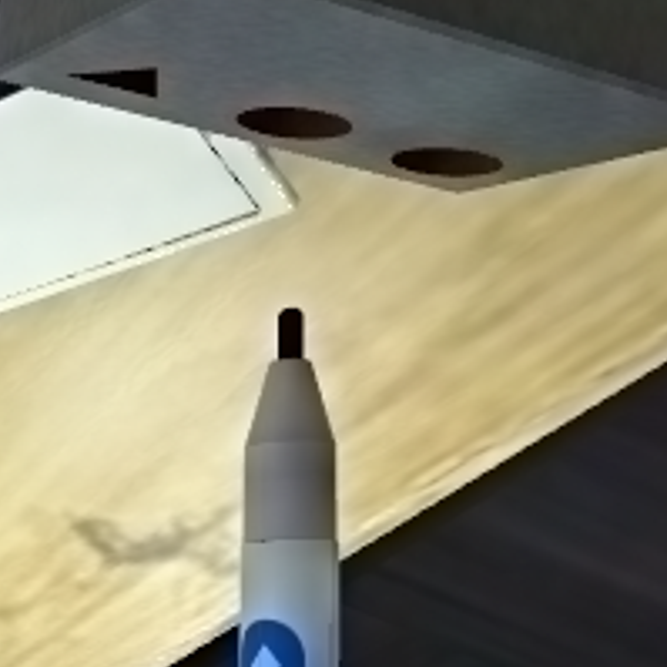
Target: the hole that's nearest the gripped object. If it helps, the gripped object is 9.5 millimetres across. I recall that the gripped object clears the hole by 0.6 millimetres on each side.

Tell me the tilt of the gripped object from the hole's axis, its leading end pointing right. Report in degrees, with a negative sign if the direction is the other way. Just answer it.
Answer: -8.1
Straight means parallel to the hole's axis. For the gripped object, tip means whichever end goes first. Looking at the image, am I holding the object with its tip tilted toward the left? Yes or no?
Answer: Yes
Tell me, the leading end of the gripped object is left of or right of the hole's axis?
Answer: Right
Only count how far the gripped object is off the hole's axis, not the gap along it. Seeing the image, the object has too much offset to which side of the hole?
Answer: The right
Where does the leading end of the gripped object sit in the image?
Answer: (290, 307)
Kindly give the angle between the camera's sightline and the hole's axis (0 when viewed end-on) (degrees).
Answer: 76.0
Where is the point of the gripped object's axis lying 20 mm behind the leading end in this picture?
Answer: (290, 522)
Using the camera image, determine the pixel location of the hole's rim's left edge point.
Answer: (236, 119)
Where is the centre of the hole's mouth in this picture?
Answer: (294, 123)
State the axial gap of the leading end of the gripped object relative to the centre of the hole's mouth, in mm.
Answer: 15.6
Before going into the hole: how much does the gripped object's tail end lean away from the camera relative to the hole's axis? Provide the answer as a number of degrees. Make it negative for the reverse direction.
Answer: -3.9
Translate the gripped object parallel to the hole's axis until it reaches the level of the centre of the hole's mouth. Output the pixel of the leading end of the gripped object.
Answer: (315, 132)
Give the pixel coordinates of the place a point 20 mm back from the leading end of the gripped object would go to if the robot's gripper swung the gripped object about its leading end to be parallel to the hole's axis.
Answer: (260, 522)
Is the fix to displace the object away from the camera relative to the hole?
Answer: No
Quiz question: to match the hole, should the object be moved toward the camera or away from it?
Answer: Toward it
